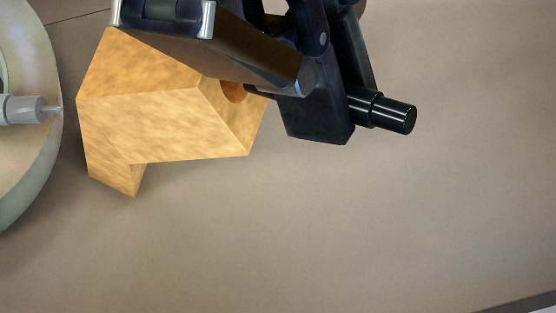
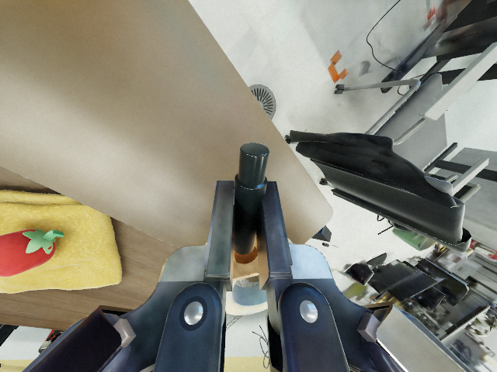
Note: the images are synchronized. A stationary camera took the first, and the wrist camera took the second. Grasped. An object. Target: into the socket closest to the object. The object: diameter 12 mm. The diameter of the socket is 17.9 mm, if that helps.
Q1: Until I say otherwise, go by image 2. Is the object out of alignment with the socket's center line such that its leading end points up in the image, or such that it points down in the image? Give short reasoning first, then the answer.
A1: Leading end at [243, 244]
50 mm back along its center line: [252, 165]
If it were straight, that would be at [232, 206]
The difference has a component of 46.2 px up in the image
At about 2.76 px/mm, that's 46.2 / 2.76 = 16.7 mm
Its rear end leans asin(16.7 / 50) = 20° that way, so its leading end points down in the image
Answer: Down
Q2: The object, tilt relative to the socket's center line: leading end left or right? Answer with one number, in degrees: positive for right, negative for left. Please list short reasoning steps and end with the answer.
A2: Leading end at [243, 244]
50 mm back along its center line: [252, 165]
If it were straight, that would be at [232, 206]
The difference has a component of 18.4 px right
At about 3.27 px/mm, that's 18.4 / 3.27 = 5.6 mm
Its rear end leans asin(5.6 / 50) = 6° that way, so its leading end points left
Answer: -6
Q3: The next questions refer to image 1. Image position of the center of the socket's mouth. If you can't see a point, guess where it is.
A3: [234, 75]
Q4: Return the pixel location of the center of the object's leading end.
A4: [251, 74]
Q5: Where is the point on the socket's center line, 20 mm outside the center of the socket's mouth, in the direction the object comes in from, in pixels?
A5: [287, 70]
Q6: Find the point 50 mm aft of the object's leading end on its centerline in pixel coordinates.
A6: [392, 115]
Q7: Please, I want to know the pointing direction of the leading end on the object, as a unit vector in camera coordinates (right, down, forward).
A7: [-0.88, -0.27, 0.40]
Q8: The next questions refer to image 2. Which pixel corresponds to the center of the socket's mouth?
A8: [244, 246]
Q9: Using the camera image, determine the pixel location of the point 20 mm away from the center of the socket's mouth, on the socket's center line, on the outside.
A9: [241, 238]
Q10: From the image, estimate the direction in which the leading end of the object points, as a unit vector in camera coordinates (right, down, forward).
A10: [-0.09, 0.78, 0.63]
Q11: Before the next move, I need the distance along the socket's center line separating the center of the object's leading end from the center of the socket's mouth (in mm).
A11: 6.5 mm
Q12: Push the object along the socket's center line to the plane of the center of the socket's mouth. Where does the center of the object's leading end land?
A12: [243, 246]
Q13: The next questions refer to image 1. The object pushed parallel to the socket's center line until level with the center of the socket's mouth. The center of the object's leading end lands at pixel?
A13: [234, 75]
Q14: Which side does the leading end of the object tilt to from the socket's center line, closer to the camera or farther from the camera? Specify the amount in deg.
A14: Closer, 6°
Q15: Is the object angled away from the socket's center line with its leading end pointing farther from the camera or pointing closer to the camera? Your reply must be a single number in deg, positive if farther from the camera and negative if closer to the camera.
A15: -6
